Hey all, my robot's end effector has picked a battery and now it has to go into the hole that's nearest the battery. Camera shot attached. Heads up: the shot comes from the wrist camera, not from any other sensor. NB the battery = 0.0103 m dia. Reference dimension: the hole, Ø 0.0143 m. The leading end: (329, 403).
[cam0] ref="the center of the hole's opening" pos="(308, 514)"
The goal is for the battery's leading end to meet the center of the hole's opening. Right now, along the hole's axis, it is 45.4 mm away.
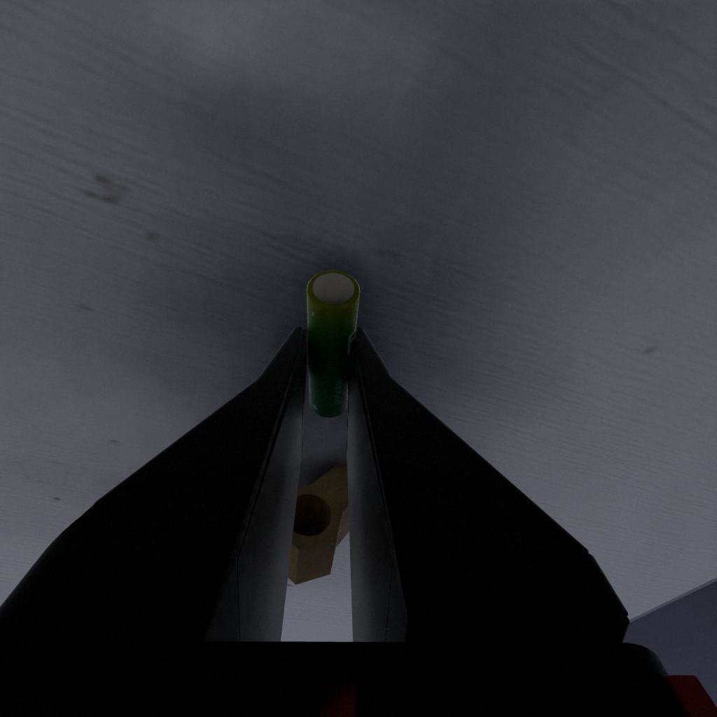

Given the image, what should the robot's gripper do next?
Swing the battery's tail end 3 degrees right and 12 degrees away from the camera, pivoting on its leading end. Shift the battery 2 mm left and 7 mm towards the camera. Then guide it straight in.
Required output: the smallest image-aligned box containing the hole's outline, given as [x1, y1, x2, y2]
[285, 494, 331, 535]
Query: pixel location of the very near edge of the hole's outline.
(305, 535)
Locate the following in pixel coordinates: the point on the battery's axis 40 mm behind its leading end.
(332, 302)
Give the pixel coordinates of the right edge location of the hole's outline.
(331, 516)
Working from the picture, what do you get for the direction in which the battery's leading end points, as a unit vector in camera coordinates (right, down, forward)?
[-0.07, 0.57, 0.82]
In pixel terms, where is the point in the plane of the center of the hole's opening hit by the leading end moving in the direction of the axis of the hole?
(317, 496)
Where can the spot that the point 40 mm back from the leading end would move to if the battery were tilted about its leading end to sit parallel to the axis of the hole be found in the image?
(345, 276)
